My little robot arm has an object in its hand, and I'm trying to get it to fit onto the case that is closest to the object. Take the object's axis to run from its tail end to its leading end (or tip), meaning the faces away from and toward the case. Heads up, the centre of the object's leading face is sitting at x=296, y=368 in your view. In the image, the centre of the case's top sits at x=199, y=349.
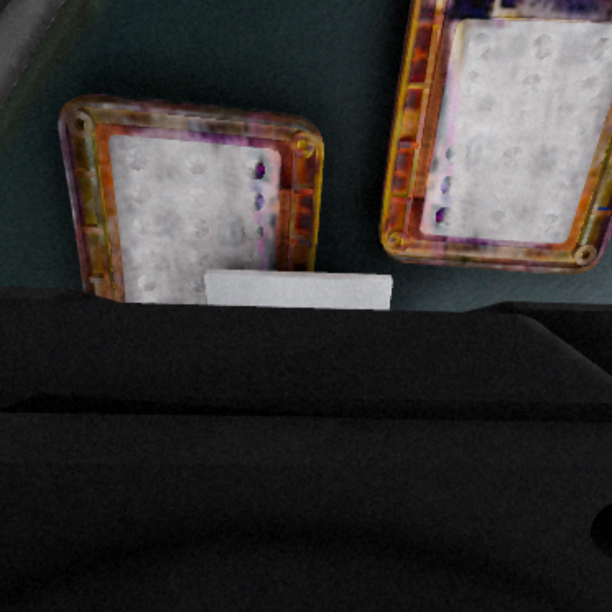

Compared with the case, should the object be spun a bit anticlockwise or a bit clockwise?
clockwise
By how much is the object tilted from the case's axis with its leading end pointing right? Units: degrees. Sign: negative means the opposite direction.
-1
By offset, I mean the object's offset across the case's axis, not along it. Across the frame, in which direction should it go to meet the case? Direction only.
left
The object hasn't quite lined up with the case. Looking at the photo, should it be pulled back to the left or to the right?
It should be pulled back to the left.
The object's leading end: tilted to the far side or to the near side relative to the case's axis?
Near side
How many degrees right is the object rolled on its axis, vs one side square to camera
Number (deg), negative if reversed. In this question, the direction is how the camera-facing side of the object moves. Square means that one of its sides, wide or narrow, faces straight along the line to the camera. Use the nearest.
0
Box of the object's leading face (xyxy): [205, 268, 391, 447]
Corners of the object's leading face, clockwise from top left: x=205, y=268, x=391, y=274, x=368, y=447, x=218, y=446
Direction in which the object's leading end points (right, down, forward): [-0.04, -0.55, 0.84]
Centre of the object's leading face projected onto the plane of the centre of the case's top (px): x=297, y=352
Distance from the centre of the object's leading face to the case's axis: 25.2 mm
